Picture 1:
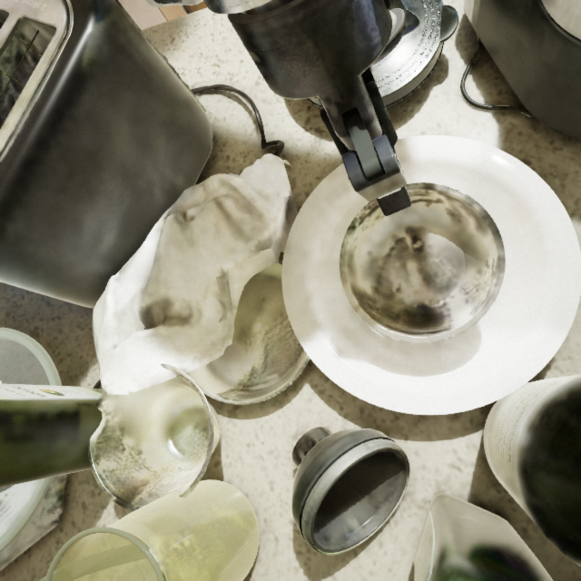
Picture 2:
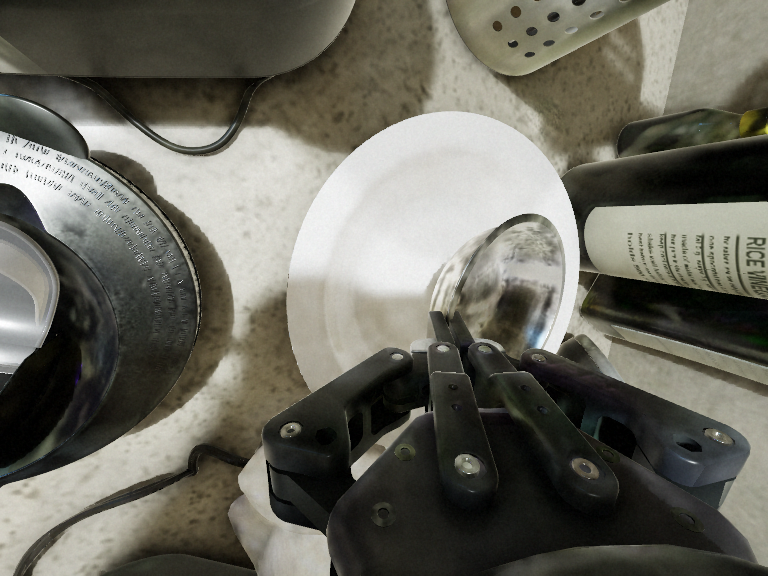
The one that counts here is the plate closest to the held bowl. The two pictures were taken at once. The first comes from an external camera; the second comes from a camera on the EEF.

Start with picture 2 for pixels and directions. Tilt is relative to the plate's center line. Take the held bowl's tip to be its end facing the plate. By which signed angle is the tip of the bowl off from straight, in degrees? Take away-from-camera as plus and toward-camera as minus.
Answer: -14°

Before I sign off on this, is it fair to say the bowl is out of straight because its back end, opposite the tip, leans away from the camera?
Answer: Yes
